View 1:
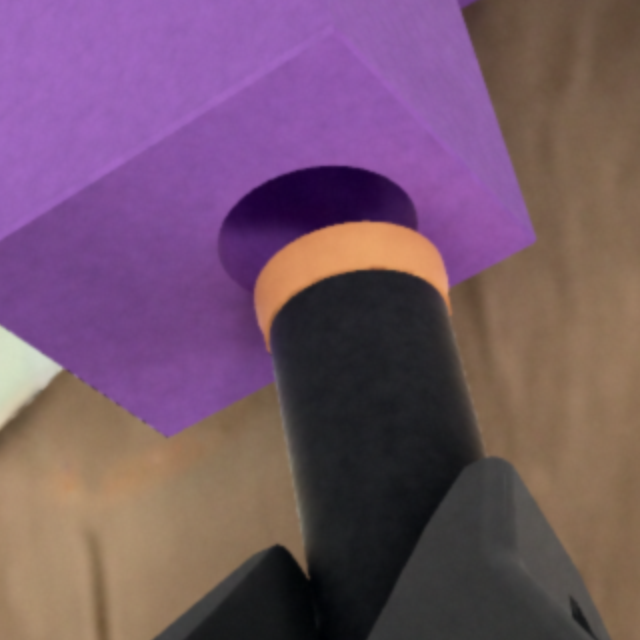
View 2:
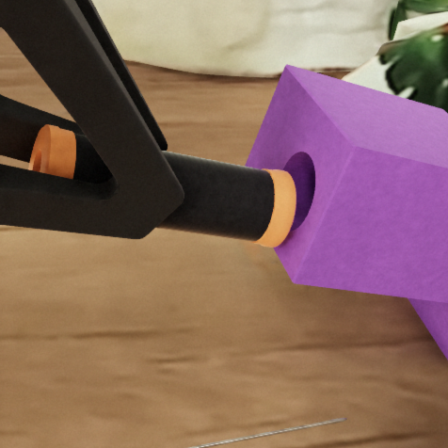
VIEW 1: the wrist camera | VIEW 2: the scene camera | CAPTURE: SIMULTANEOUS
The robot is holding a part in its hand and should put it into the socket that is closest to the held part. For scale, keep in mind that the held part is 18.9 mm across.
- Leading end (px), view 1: (348, 282)
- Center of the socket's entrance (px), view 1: (317, 237)
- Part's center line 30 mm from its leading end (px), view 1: (406, 547)
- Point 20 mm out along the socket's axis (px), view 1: (351, 403)
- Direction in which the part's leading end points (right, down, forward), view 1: [-0.12, -0.73, 0.67]
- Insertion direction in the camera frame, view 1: [-0.11, -0.73, 0.68]
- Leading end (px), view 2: (279, 209)
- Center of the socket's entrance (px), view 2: (294, 191)
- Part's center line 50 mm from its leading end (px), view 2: (70, 174)
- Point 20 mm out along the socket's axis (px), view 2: (219, 176)
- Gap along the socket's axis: 1.8 mm
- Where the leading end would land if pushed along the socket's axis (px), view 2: (285, 210)
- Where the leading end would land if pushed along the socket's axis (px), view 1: (345, 269)
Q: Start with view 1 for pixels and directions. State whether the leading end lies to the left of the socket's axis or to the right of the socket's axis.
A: Right
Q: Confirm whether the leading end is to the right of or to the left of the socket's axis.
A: Right
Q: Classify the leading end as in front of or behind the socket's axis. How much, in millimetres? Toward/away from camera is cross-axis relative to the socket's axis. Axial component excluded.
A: Behind, 5.6 mm
